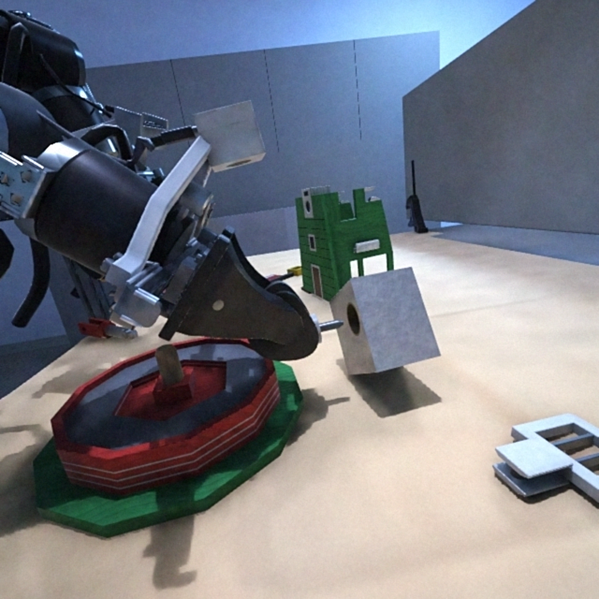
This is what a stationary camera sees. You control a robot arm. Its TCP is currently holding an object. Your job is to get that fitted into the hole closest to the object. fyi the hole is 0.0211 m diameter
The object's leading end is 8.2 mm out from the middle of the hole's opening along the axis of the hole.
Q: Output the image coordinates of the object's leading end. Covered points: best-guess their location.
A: (343, 322)

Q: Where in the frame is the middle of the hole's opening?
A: (353, 319)

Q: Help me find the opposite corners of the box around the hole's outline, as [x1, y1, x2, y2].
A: [347, 304, 359, 334]

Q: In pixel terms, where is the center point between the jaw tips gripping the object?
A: (311, 337)

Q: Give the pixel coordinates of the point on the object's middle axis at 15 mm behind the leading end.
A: (321, 327)

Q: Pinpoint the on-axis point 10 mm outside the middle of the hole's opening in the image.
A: (339, 322)

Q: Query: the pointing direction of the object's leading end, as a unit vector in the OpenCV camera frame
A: [0.97, -0.21, 0.10]

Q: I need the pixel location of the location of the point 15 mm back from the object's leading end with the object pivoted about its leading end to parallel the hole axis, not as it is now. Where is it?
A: (321, 327)

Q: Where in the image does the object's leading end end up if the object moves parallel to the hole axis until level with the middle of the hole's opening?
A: (354, 320)

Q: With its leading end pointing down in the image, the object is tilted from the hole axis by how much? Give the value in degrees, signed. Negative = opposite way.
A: 0

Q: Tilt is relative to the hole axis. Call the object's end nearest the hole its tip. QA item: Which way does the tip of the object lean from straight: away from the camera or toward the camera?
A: The tip leans 5° toward the camera.

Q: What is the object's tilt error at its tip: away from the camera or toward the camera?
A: The tip is off by 5° toward the camera.
